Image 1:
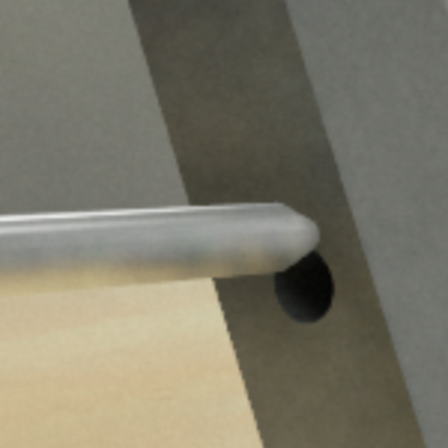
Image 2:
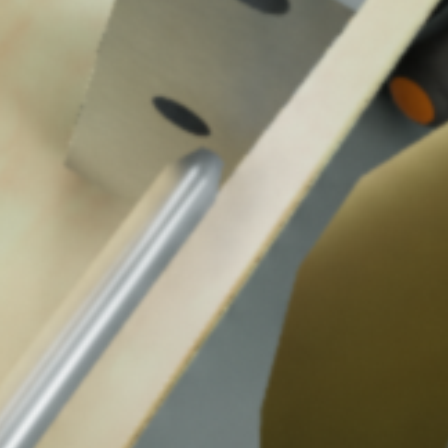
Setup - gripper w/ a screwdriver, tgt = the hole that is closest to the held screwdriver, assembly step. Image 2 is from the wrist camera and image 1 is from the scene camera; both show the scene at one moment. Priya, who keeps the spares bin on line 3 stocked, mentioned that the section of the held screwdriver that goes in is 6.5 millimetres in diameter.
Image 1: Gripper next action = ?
Swing the screwdriver's tail end 4 deg down in the image and 5 deg closer to the camera, pivoting on its leading end. Shift the screwdriver 4.6 mm down in the image and 4.5 mm farther from the camera. Then slide it straight in.
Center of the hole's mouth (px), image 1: x=303, y=285
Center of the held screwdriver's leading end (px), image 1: x=307, y=235
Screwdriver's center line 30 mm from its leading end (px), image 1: x=35, y=252
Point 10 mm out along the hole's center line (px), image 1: x=232, y=299
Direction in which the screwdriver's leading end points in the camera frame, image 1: [0.68, -0.03, 0.73]
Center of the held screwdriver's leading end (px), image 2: x=211, y=156
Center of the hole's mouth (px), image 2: x=181, y=116
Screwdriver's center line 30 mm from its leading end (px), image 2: x=47, y=374
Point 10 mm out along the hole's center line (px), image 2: x=134, y=189
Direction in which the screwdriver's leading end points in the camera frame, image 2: [0.60, -0.73, 0.32]
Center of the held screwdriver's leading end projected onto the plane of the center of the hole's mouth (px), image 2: x=226, y=132
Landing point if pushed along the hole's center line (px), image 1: x=329, y=231
